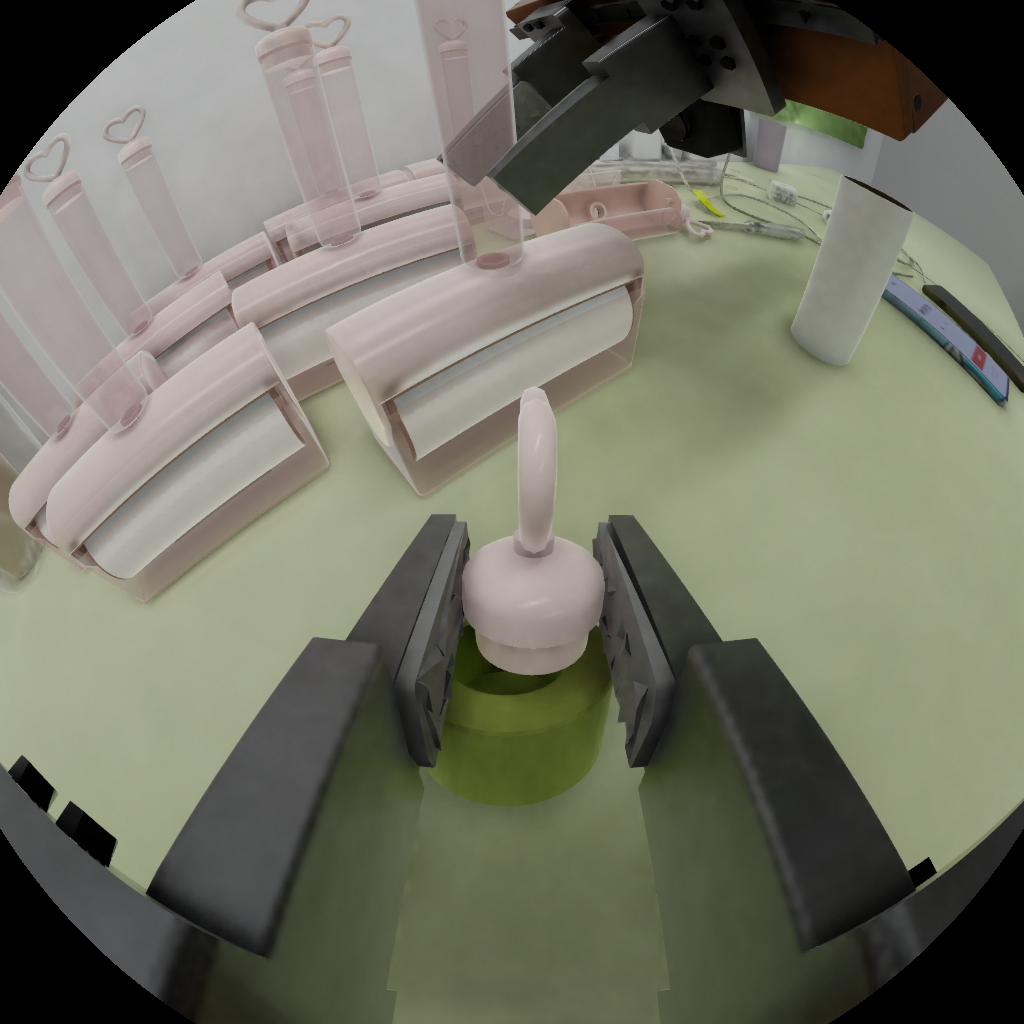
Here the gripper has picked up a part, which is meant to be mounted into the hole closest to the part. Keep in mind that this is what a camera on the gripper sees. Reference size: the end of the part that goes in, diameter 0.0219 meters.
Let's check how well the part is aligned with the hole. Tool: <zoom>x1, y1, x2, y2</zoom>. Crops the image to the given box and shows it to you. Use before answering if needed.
<zoom>280, 270, 790, 780</zoom>
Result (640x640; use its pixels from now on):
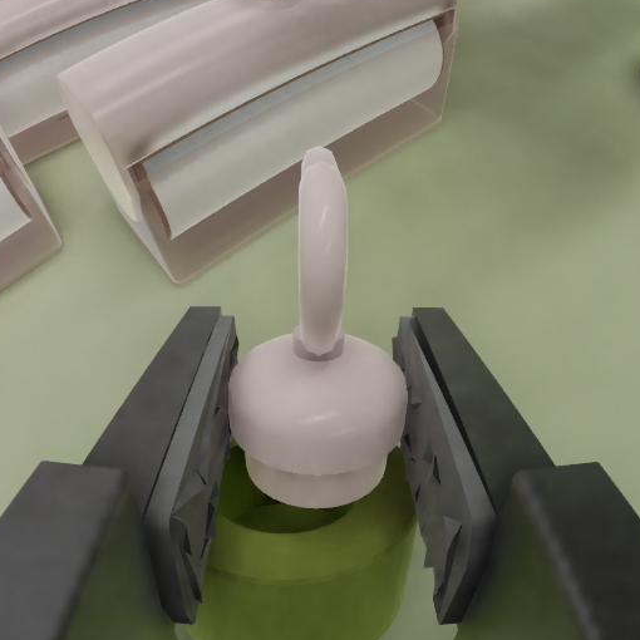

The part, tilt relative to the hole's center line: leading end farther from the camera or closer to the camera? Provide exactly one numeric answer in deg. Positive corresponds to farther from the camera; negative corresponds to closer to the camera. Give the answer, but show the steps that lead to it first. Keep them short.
If it were straight, the part would be seen about 54° from end-on
It's seen about 50° from end-on
Its rear end leans 54 - 50 = 4° closer to the camera, so its leading end points farther from the camera
=> +4

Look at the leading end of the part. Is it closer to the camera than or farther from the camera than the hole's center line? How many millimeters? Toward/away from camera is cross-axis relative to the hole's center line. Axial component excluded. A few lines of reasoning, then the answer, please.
Leading end at (316, 459), hole at (284, 478)
Gap along the axis ≈ 5.7 mm
Pushed straight in, it lands at (315, 491)
Its miss has a component of 13.1 px closer to the camera
Scale that way ≈ 4.37 px/mm
Offset = 13.1 / 4.37 = 3.0 mm
=> 3.0 mm closer

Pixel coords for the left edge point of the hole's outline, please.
(205, 477)

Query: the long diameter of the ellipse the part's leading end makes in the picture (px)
140

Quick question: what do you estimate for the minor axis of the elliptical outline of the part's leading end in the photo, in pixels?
89

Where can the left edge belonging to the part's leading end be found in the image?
(246, 459)

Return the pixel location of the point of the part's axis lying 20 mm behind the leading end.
(318, 324)

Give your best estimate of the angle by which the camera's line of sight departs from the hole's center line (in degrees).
52

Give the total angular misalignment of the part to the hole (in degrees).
4
